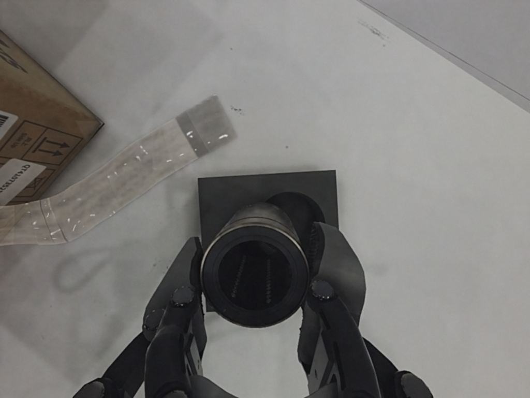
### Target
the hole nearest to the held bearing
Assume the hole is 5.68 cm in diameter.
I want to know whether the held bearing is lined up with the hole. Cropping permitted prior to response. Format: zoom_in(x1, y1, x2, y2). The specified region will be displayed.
zoom_in(130, 70, 370, 310)
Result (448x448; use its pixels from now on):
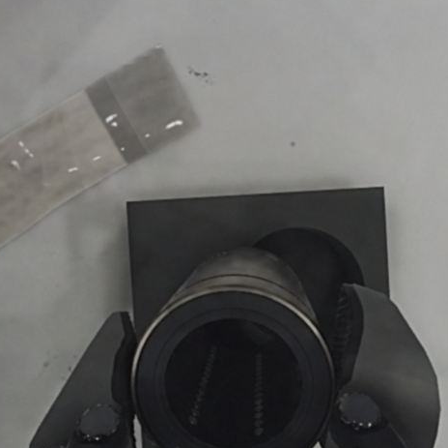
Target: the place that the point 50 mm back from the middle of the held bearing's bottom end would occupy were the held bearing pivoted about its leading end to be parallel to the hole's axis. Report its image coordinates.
(240, 338)
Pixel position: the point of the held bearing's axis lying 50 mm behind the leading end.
(237, 355)
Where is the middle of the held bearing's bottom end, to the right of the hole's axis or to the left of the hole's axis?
left
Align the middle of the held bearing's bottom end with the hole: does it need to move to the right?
yes
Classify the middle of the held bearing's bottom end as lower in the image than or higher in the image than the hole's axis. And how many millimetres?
lower, 5.5 mm
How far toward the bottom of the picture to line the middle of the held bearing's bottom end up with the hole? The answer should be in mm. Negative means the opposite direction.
-5.5
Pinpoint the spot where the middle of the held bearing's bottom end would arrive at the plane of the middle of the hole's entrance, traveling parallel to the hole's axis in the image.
(244, 305)
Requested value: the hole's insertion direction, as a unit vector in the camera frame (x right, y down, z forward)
[0.00, -0.02, 1.00]
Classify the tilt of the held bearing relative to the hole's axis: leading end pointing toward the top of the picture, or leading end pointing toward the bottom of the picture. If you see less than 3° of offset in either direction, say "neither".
up
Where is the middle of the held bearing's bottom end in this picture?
(244, 307)
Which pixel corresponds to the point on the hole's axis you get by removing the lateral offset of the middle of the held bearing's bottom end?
(299, 294)
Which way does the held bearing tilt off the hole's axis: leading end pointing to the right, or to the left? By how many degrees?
right, 1°
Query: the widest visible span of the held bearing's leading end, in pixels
123 px
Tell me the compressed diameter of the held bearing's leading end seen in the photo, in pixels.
119 px
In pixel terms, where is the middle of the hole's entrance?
(298, 293)
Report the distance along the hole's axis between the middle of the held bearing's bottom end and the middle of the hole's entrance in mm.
Can't tell exactly from nearly end-on: probably 0 to 17 mm. A side view would settle it.
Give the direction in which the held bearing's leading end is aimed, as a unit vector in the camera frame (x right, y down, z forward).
[0.02, -0.12, 0.99]
